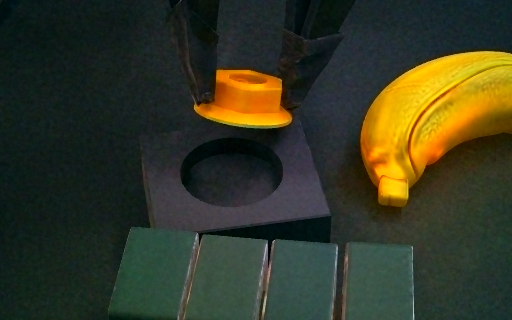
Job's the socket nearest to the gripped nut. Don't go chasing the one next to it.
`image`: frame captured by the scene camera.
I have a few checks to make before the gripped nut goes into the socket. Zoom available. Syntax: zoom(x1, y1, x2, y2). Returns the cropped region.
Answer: zoom(120, 20, 340, 240)
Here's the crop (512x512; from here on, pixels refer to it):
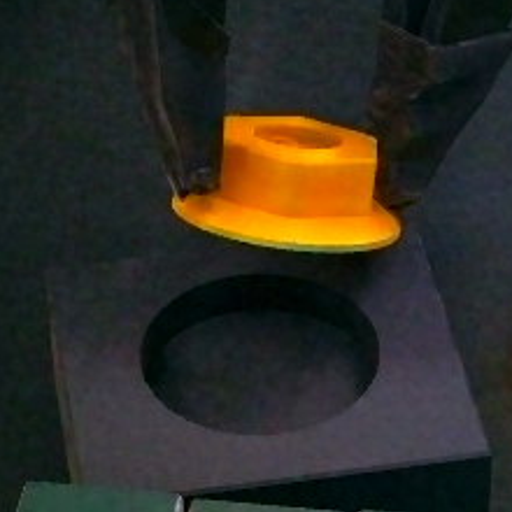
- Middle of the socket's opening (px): (259, 351)
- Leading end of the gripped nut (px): (286, 217)
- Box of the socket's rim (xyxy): [140, 273, 379, 435]
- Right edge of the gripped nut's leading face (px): (399, 231)
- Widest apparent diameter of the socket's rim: 240 px
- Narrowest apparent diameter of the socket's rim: 161 px
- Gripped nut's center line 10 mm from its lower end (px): (295, 153)
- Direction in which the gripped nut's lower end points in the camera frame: [-0.13, 0.94, 0.30]
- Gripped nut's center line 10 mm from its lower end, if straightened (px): (285, 165)
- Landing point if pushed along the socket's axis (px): (287, 292)
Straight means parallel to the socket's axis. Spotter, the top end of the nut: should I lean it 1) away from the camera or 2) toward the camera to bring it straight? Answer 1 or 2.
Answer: 2
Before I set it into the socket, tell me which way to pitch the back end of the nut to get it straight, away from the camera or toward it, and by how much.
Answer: Toward the camera by 24°
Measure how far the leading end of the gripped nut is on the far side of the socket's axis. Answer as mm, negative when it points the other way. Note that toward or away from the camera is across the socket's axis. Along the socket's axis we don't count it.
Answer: +13
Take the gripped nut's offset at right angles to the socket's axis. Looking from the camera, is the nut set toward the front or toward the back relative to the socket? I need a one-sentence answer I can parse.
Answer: It is set toward the back.
